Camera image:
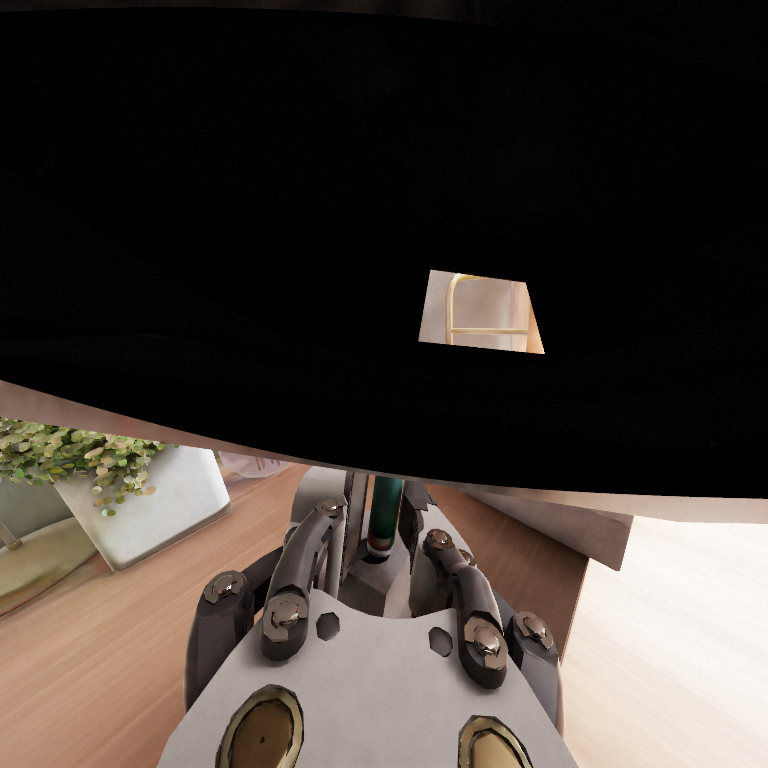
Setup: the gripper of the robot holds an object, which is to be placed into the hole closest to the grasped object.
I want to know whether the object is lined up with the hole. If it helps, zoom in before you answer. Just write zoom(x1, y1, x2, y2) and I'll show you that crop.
zoom(320, 470, 460, 610)
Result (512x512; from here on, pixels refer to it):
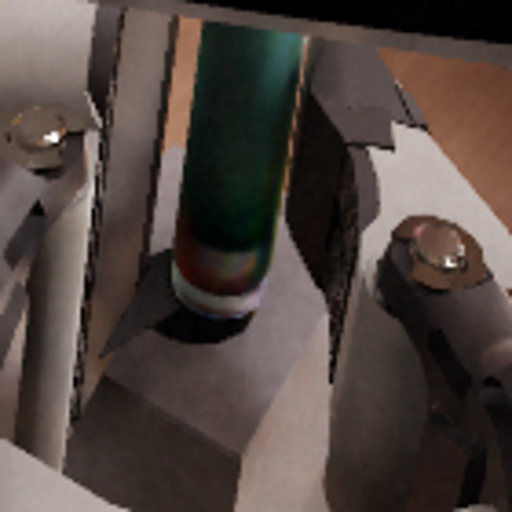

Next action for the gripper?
Move the object 3.4 mm to the left and 2.0 mm toward the viewer. Then slide it straight in.

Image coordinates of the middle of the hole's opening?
(193, 292)

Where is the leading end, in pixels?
(217, 282)

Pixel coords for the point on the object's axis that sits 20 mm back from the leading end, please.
(234, 162)

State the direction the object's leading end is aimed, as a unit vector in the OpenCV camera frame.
[-0.13, 0.98, 0.12]

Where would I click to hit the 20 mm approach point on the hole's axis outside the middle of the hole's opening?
(211, 170)

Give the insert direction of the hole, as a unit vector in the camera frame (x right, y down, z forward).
[-0.14, 0.98, 0.11]

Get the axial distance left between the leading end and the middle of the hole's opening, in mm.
0.7

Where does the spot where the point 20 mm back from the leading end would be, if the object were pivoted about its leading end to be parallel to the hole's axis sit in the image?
(235, 162)

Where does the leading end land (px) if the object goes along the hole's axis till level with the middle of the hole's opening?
(217, 287)
